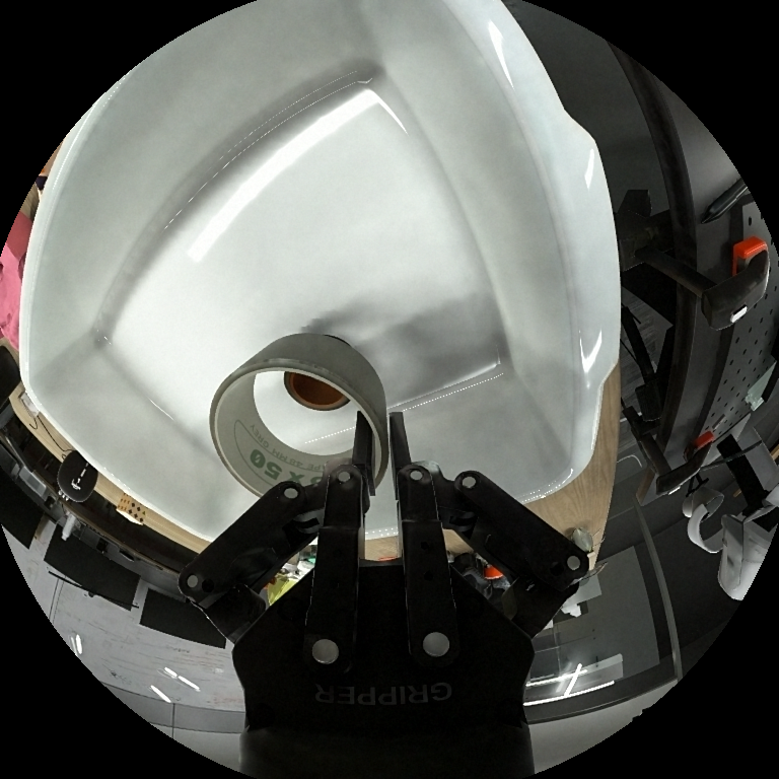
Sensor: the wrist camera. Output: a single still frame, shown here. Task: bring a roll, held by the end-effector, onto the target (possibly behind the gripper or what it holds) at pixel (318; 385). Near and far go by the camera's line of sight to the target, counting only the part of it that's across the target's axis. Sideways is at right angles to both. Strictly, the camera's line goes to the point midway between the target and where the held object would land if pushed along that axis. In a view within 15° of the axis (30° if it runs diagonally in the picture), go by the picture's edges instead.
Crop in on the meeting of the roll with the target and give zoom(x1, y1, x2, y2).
zoom(150, 290, 400, 540)
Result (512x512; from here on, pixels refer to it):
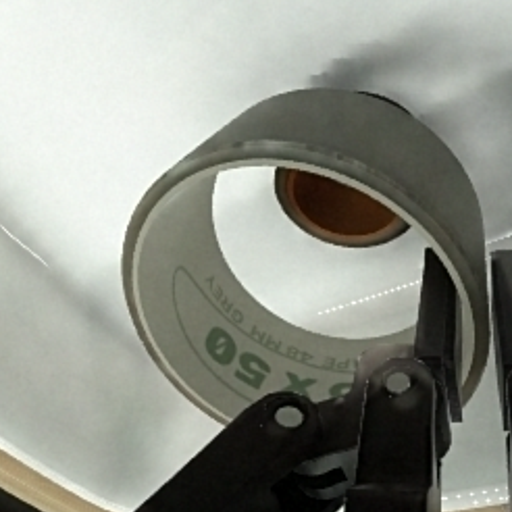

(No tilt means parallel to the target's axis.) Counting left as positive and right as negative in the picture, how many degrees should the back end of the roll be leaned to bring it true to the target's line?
-4°

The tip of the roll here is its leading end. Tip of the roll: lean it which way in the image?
Left

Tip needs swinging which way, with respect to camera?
Toward the camera.

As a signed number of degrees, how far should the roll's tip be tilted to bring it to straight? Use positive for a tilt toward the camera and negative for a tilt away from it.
+17°
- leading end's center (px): (334, 233)
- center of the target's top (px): (345, 195)
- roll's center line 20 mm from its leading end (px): (319, 267)
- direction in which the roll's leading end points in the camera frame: [-0.04, -0.40, 0.92]
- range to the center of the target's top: 18.2 cm
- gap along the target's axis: 16 mm
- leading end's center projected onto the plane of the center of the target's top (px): (345, 197)
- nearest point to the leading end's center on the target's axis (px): (334, 231)
